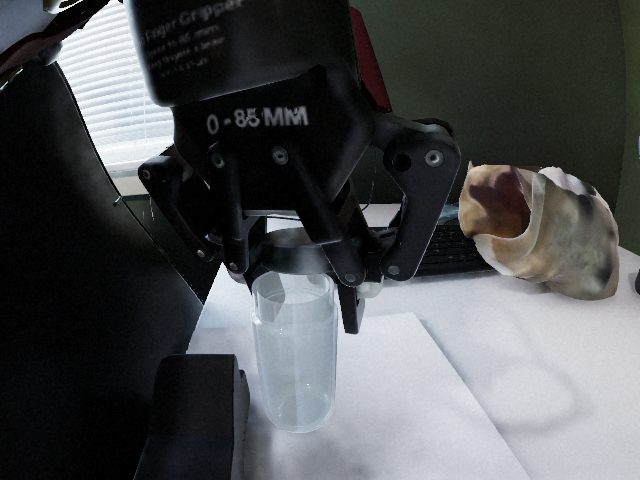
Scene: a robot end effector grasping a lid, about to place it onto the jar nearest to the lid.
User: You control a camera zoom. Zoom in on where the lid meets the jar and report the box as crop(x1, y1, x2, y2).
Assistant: crop(210, 180, 370, 340)
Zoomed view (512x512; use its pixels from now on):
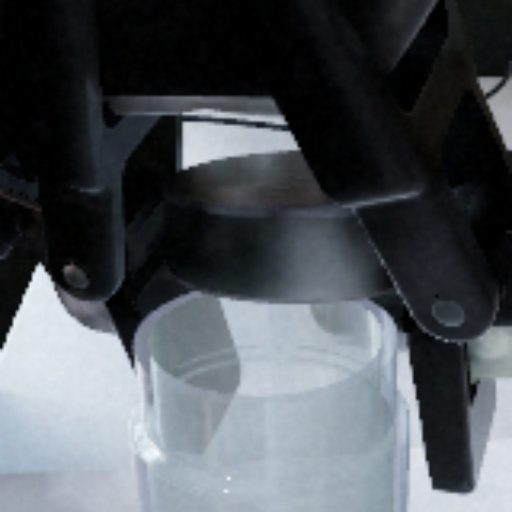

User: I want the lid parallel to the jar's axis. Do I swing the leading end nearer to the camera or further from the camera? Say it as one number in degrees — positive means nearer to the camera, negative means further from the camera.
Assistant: -8

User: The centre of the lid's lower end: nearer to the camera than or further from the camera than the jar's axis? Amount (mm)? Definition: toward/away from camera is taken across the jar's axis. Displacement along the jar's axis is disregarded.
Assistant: 16.1 mm further

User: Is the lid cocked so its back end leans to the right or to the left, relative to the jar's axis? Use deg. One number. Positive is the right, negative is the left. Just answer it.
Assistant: 0

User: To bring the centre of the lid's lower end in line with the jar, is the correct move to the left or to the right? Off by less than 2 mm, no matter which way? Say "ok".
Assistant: Left
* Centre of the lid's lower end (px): (308, 259)
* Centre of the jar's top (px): (265, 334)
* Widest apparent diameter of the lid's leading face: 283 px
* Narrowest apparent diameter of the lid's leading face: 81 px
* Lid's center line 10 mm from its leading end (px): (306, 197)
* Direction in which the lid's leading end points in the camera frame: [0.02, 0.98, 0.22]
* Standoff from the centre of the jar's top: 4.5 mm
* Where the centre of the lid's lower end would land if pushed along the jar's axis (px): (308, 285)
